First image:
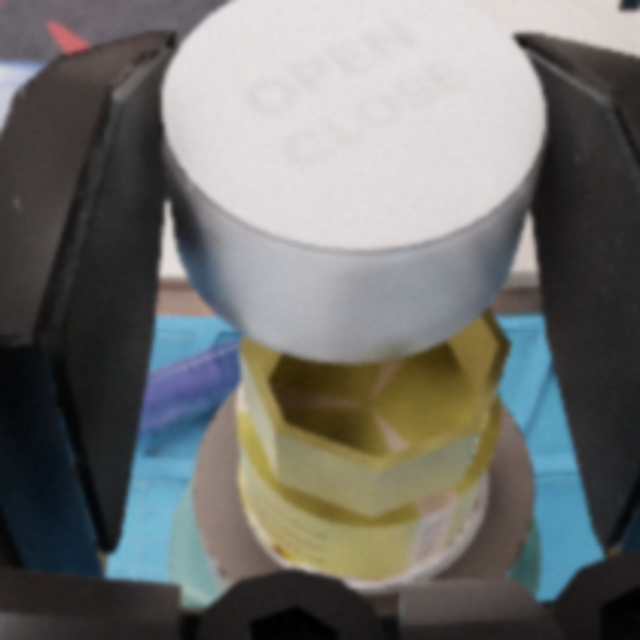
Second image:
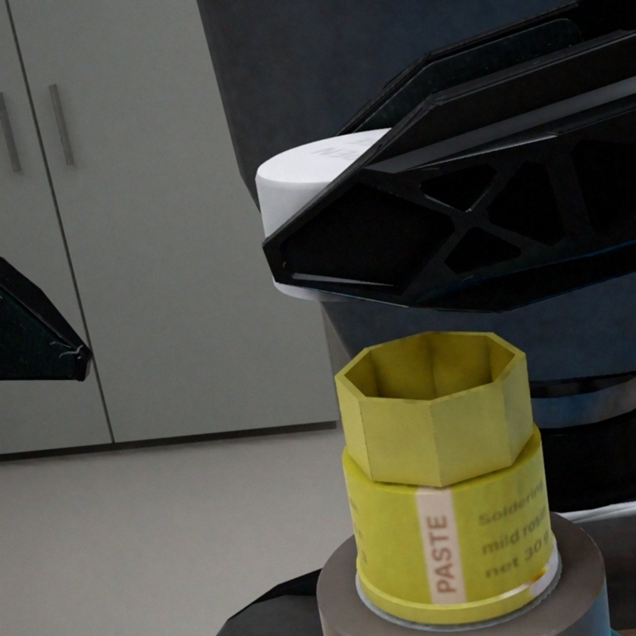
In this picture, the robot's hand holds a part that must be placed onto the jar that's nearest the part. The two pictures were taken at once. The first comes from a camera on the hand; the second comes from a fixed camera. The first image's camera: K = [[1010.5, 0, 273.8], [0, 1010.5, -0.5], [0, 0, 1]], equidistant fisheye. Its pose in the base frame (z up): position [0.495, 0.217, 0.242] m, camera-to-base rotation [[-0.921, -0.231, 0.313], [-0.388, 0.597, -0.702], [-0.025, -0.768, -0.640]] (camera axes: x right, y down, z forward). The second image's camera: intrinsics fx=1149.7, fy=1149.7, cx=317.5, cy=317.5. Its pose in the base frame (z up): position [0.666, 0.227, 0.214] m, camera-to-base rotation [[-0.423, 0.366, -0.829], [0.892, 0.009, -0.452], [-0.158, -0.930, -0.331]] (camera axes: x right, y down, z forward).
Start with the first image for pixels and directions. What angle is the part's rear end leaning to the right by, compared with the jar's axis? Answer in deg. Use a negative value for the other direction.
1
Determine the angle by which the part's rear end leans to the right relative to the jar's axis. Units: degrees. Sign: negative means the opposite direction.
1
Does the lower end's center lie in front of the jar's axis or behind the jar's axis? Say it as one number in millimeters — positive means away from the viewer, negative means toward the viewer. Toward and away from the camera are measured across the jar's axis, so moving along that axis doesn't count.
3.9
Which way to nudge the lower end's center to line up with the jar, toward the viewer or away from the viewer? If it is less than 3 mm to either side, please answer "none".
Toward
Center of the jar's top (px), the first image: (375, 346)
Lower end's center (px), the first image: (347, 213)
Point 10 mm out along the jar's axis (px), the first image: (381, 298)
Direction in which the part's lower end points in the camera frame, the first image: [0.01, 0.77, 0.64]
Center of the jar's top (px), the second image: (428, 364)
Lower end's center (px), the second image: (385, 262)
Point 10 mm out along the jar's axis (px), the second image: (420, 306)
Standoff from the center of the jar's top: 19.0 mm
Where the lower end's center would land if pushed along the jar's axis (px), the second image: (402, 377)
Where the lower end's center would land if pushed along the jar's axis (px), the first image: (342, 315)
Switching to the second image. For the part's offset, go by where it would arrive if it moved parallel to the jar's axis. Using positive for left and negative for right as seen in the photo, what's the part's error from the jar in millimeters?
+4.4 mm
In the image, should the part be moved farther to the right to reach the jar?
Yes
